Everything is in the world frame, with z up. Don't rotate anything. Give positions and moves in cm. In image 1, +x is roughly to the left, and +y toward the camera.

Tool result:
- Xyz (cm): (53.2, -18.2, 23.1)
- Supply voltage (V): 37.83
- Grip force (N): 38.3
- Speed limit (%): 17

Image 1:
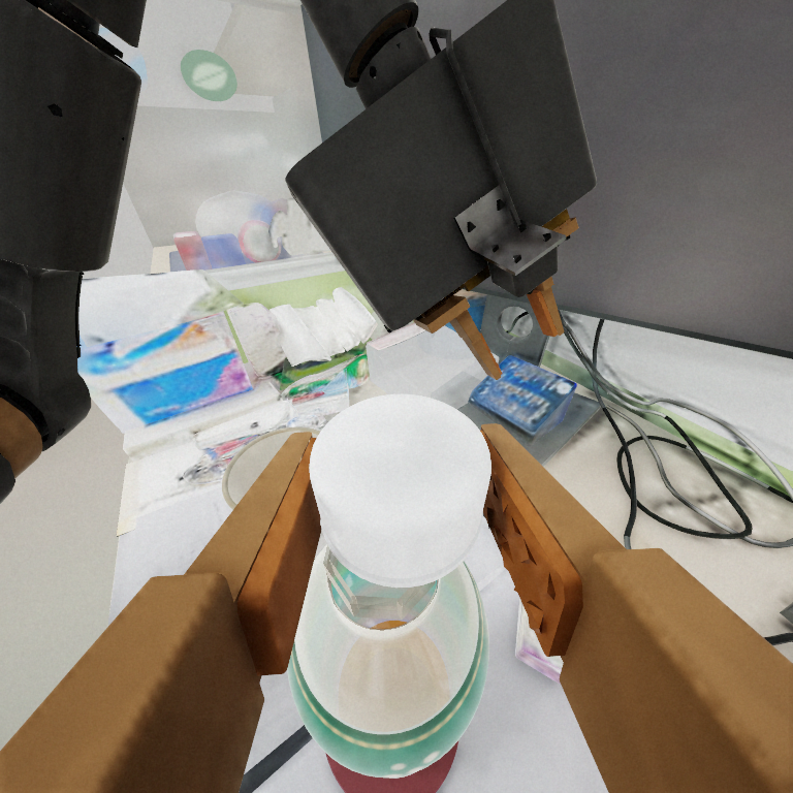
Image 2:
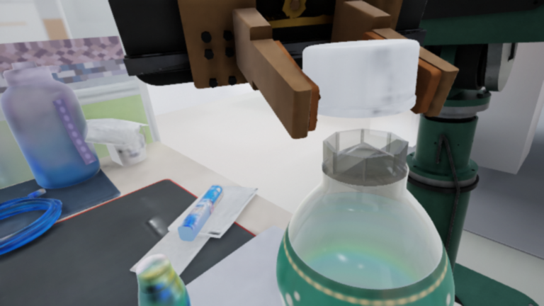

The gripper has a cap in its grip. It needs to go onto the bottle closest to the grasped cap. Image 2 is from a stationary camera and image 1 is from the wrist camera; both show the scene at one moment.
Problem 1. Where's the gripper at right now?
(53.2, -18.2, 23.1)
